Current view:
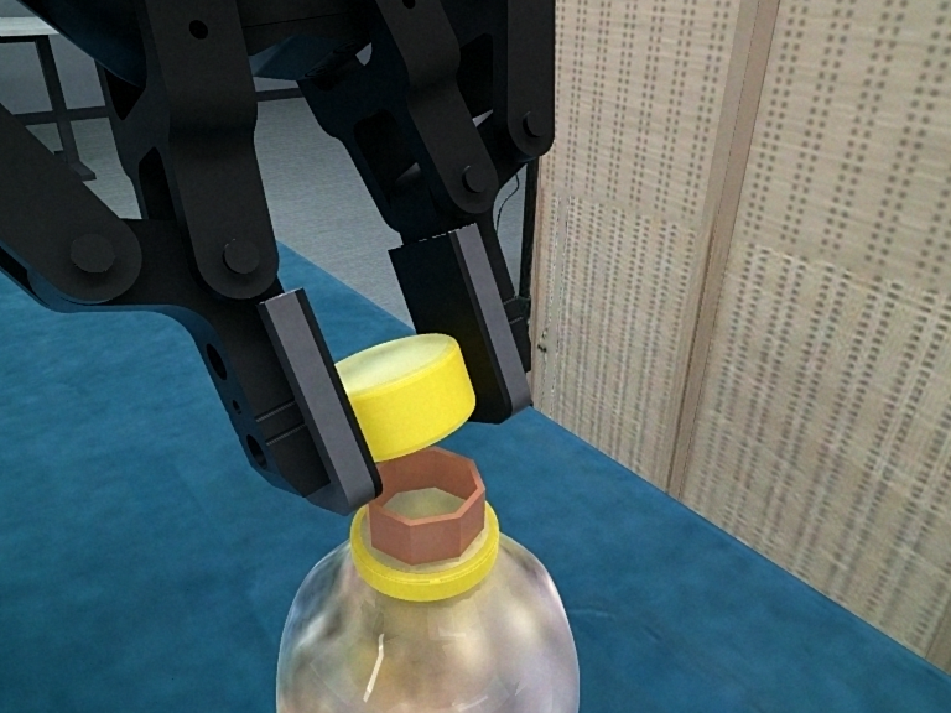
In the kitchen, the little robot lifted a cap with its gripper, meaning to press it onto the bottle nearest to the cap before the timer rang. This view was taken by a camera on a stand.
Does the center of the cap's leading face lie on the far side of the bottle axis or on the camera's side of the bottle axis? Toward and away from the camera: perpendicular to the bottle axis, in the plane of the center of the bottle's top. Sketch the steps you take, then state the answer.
Lower end at (404, 426), bottle at (423, 482)
Gap along the axis ≈ 10.8 mm
Pushed straight on, it lands at (406, 471)
Its miss has a component of 11.7 px away from the camera
Scale that way ≈ 3.24 px/mm
Offset = 11.7 / 3.24 = 3.6 mm
=> far side
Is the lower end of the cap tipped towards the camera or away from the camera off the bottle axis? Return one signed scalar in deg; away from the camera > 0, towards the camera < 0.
-13
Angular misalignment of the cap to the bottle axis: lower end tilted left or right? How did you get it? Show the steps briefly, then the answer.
Lower end at (404, 426)
10 mm back along its center line: (387, 379)
If it were straight, that would be at (402, 382)
The difference has a component of 15.3 px left
At about 5.42 px/mm, that's 15.3 / 5.42 = 2.8 mm
Its top leans asin(2.8 / 10) = 16° that way, so its lower end points right
=> right
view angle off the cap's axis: 70 degrees
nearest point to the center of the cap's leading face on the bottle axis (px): (422, 437)
